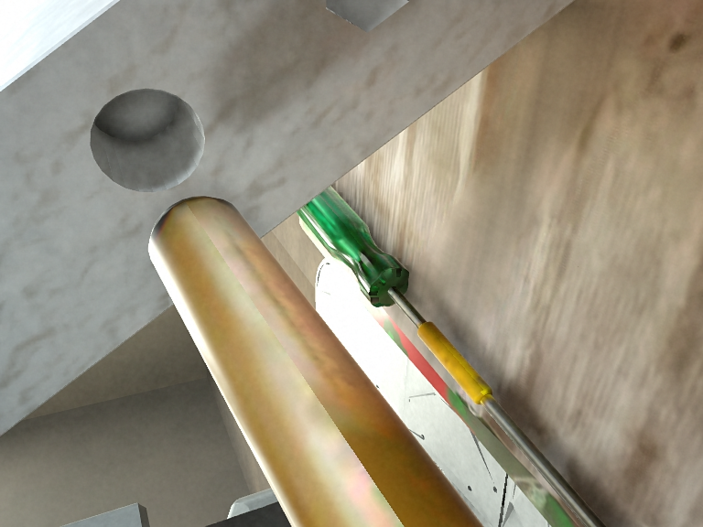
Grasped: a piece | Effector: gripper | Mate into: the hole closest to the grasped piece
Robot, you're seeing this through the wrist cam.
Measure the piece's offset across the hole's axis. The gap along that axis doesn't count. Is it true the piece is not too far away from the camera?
No

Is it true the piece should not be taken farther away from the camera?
Yes

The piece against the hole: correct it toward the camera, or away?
toward the camera

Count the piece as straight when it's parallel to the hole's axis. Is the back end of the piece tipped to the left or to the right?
right

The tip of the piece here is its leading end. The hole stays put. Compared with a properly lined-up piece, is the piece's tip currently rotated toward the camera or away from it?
The tip is rotated 10° toward the camera.

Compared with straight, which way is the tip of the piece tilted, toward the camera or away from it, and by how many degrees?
Toward the camera, 10°

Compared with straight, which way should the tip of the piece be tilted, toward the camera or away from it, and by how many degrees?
Away from the camera, 10°

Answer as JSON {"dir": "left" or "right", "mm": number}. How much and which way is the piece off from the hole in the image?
{"dir": "right", "mm": 1}

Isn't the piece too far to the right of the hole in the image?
Yes

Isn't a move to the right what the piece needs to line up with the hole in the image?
No
